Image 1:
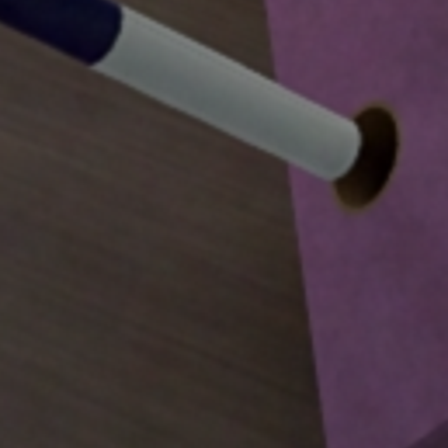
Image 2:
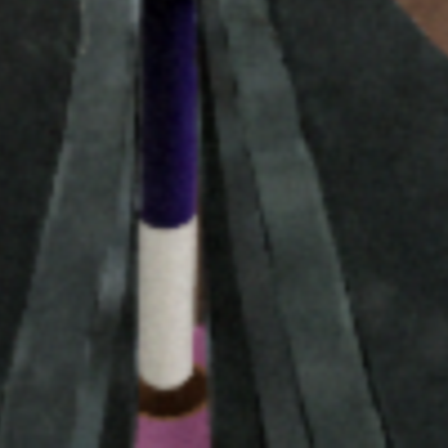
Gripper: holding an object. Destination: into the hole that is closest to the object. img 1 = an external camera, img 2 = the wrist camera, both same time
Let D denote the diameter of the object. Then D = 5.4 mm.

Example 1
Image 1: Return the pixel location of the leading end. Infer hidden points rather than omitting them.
(337, 150)
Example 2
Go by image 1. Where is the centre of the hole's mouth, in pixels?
(365, 157)
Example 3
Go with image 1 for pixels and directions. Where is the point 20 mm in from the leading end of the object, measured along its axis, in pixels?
(160, 62)
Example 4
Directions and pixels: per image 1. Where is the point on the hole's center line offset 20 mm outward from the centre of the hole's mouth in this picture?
(170, 93)
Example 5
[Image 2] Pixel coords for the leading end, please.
(165, 368)
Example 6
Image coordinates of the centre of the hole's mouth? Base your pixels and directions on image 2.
(165, 387)
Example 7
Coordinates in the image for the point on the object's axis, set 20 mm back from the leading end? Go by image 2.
(166, 250)
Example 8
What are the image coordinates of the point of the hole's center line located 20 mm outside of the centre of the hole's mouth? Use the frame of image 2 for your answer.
(165, 253)
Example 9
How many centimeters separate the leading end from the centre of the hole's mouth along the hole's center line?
0.29 cm
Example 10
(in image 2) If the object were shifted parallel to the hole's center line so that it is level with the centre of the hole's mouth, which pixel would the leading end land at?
(165, 386)
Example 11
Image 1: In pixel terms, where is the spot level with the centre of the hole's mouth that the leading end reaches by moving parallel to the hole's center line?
(363, 158)
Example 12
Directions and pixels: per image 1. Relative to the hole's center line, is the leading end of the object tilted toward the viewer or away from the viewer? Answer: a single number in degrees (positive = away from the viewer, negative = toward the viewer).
5
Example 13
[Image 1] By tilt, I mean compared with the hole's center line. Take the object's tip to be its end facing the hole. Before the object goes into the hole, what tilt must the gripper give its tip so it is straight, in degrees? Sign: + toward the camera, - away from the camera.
+5°
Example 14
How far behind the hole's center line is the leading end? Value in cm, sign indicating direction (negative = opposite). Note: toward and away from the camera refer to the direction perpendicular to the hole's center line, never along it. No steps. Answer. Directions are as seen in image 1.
0.02
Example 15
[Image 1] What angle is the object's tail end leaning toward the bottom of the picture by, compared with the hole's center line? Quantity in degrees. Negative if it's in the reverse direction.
-6
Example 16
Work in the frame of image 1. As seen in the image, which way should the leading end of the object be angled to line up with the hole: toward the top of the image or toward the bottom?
top
